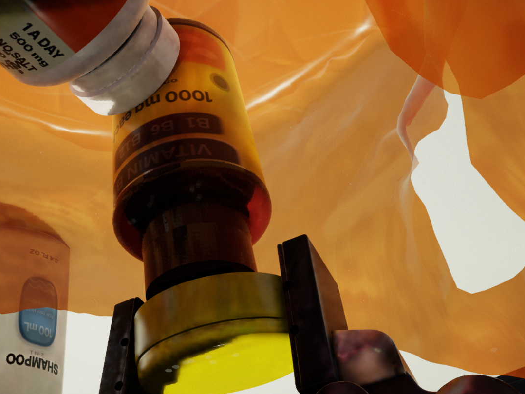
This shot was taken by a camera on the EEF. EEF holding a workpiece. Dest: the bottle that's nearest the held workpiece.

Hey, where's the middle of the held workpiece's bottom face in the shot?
(217, 310)
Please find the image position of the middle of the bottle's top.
(203, 291)
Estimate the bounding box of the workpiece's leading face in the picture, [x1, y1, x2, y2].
[133, 271, 298, 341]
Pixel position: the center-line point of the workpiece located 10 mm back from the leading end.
(224, 351)
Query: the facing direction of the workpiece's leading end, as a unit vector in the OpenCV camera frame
[-0.17, -0.79, 0.58]
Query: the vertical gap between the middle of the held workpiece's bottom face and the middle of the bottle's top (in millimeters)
14.9
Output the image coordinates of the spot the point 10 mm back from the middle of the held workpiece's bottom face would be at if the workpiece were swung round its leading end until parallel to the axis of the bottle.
(223, 350)
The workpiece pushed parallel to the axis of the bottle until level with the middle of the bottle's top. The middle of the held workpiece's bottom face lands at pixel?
(209, 257)
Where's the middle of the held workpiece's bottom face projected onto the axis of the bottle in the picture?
(209, 342)
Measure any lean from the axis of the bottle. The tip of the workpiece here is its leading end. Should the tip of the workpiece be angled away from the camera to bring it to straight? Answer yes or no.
yes
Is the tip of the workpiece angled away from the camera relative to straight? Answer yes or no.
no
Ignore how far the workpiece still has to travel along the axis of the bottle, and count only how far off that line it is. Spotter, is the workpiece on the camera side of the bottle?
Yes
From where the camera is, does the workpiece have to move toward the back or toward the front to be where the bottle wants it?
back
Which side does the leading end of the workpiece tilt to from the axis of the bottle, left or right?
Left
